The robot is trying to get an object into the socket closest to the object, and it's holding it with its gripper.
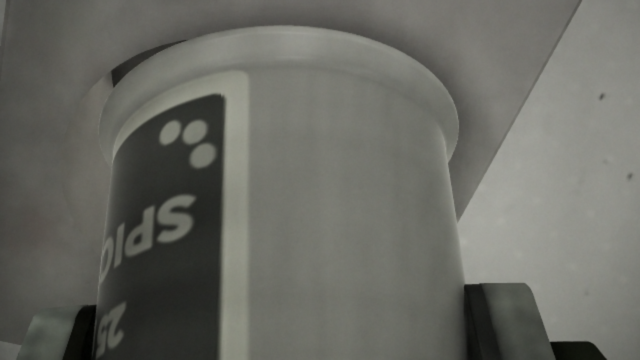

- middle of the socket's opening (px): (226, 189)
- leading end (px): (280, 134)
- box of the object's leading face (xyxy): [104, 14, 452, 215]
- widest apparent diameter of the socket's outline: 327 px
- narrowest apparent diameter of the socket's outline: 268 px
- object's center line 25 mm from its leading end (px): (284, 321)
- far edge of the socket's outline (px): (219, 307)
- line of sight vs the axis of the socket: 35°
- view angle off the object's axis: 56°
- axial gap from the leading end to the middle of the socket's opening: 9.3 mm
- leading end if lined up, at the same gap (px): (221, 226)
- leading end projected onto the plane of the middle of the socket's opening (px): (281, 101)
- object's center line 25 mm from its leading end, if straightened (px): (279, 260)

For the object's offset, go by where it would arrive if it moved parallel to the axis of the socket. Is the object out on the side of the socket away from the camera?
No

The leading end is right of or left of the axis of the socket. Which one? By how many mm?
right, 7.0 mm

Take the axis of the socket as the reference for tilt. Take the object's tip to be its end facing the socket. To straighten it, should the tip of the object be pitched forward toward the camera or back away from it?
The tip should be pitched back away from the camera.

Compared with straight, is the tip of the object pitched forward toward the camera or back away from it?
The tip is pitched forward toward the camera.

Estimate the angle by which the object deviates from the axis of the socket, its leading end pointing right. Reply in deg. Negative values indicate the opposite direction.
-3
